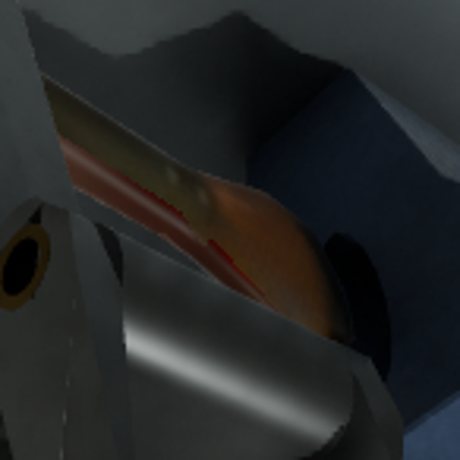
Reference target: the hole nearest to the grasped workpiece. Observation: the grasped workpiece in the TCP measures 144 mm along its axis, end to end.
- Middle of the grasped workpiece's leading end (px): (337, 299)
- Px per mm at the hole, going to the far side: 4.0
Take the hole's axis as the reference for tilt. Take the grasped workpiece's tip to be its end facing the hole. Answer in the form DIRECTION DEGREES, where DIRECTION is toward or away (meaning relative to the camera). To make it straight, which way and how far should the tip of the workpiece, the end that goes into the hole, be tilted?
toward 5
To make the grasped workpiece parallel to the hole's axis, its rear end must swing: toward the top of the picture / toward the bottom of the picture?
Up
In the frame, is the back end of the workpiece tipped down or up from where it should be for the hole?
down
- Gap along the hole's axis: 3.0 mm
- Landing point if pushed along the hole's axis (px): (351, 309)
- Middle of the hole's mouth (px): (352, 307)
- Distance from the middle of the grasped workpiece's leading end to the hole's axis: 0.4 mm
